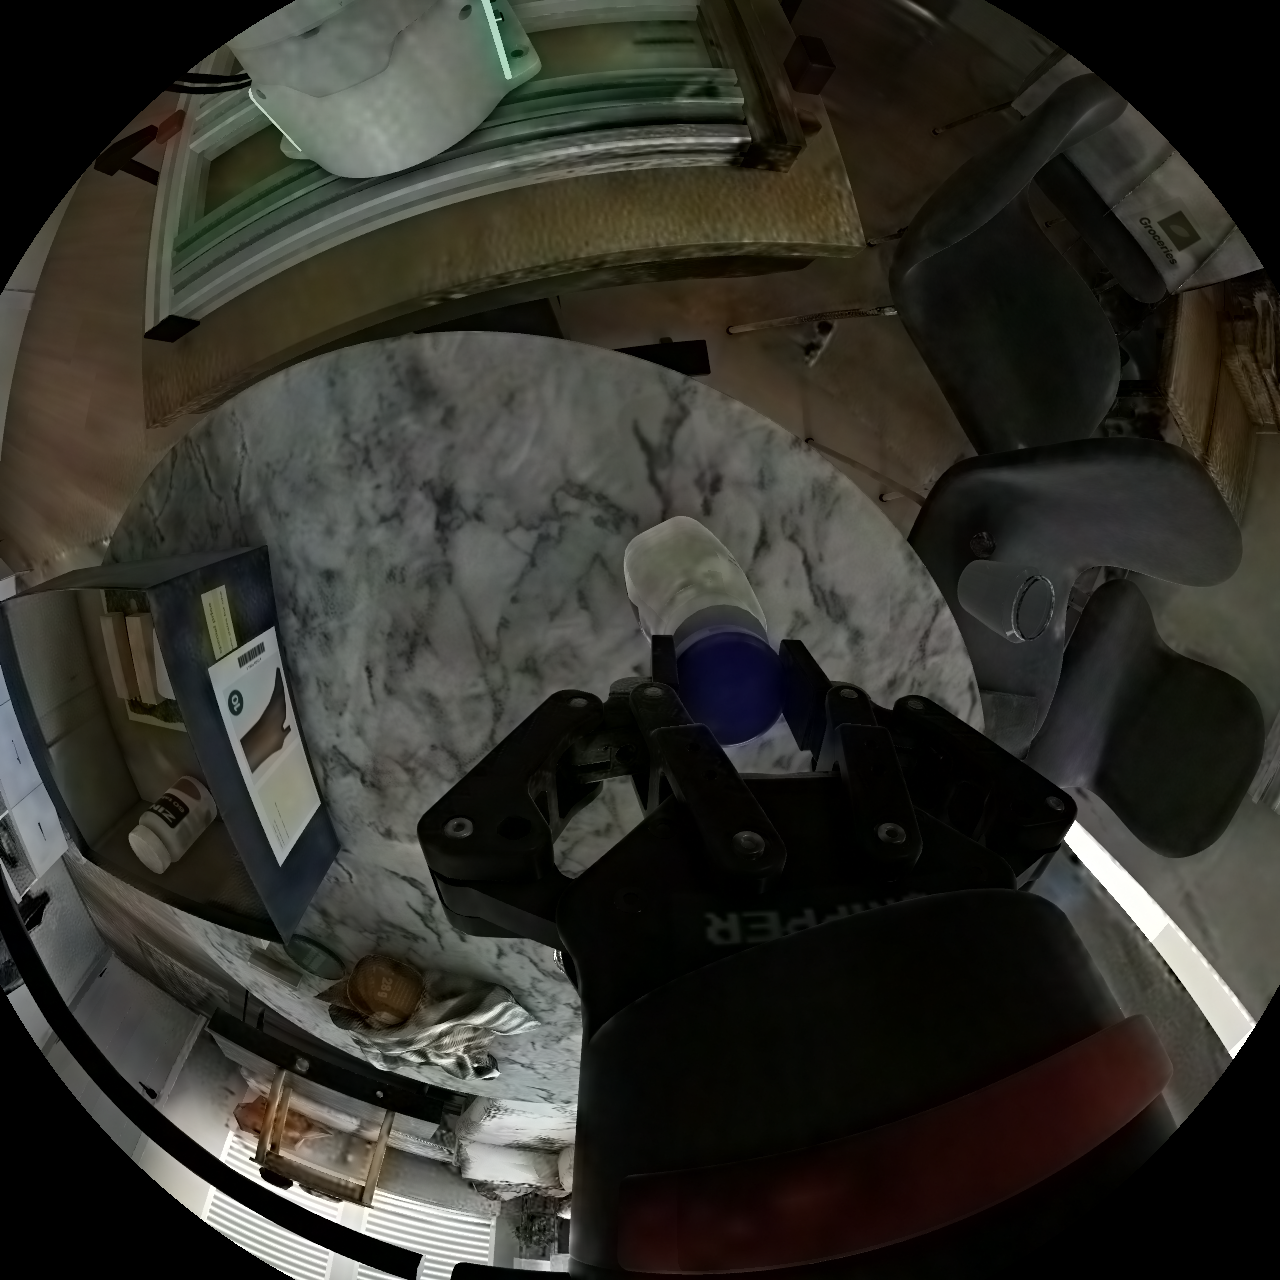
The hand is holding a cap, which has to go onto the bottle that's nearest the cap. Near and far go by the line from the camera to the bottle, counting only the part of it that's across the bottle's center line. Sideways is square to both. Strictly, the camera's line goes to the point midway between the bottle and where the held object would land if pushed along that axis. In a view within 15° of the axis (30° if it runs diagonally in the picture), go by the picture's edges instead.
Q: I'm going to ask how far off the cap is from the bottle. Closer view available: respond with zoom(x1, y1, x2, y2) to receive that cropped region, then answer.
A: zoom(590, 590, 800, 800)
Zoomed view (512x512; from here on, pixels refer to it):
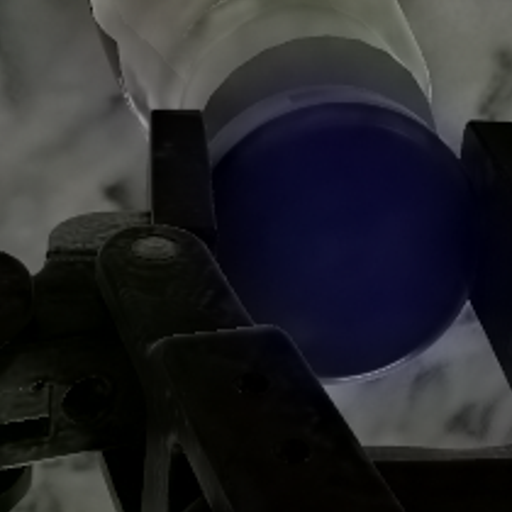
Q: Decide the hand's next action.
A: Swing the cap's tail end 9 degrees away from the viewer, pivoting on its leading end. Shift the cap 3 mm to the right and 7 mm toward the viewer. Then slide it straight on.
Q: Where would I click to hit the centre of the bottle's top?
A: (316, 155)
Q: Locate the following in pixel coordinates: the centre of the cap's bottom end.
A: (321, 217)
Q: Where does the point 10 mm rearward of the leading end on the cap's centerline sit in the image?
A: (332, 237)
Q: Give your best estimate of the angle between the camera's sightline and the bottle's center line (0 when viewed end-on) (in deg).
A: 24
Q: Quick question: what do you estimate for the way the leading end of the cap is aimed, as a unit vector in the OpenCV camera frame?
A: [0.01, -0.20, 0.98]
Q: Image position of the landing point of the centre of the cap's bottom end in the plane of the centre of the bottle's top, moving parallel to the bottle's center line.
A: (315, 204)
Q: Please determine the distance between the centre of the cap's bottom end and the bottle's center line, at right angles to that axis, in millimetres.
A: 8
